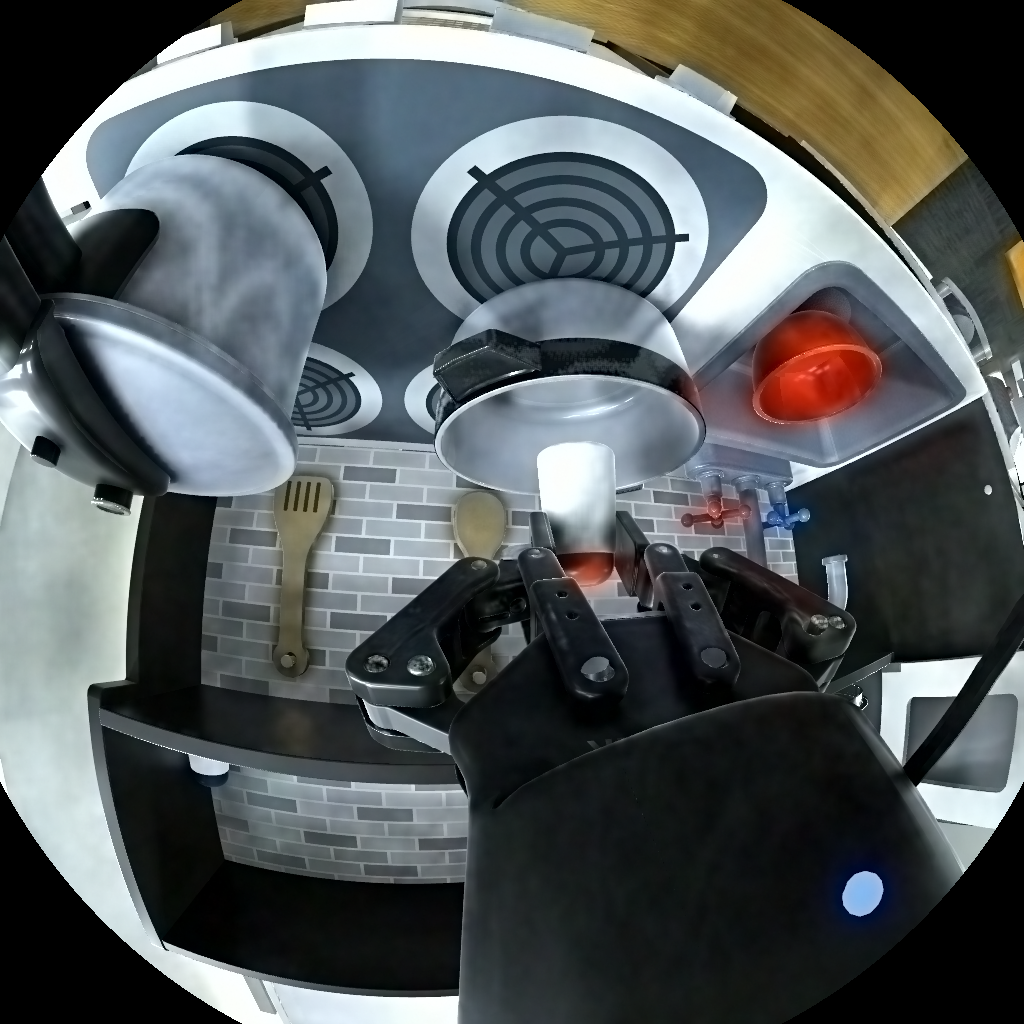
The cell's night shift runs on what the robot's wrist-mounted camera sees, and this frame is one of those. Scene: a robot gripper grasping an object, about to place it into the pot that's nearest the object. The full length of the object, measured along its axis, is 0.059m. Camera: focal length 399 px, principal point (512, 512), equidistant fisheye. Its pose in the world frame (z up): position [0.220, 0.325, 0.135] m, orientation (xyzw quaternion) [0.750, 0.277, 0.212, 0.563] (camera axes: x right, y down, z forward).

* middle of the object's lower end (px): (575, 453)
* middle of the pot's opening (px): (571, 454)
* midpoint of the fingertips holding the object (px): (578, 531)
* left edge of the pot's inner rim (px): (447, 463)
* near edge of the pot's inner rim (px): (564, 381)
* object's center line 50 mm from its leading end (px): (581, 566)
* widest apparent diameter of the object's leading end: 76 px
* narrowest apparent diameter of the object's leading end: 26 px
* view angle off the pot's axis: 65.9 deg
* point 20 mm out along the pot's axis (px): (573, 495)
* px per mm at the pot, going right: 2.2
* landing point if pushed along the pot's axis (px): (575, 449)
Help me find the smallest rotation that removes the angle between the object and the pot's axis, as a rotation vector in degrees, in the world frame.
[-3, -3, 0]
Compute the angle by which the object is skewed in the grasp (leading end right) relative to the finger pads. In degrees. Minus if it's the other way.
0.3
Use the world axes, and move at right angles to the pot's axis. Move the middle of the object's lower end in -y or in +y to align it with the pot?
-y
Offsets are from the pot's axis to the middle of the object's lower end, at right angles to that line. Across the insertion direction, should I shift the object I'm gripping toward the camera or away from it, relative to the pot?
I should shift it away from the camera.
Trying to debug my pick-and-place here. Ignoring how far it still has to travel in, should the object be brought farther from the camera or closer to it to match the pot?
Farther
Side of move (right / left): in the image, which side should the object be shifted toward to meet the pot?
Left
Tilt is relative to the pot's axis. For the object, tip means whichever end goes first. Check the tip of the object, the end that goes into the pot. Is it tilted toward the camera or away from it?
Toward the camera
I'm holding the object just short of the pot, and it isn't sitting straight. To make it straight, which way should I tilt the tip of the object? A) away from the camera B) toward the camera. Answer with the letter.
A
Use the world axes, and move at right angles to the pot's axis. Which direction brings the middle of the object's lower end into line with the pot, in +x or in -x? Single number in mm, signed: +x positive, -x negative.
2.8
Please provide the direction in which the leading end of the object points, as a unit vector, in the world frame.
[-0.06, 0.05, -1.00]
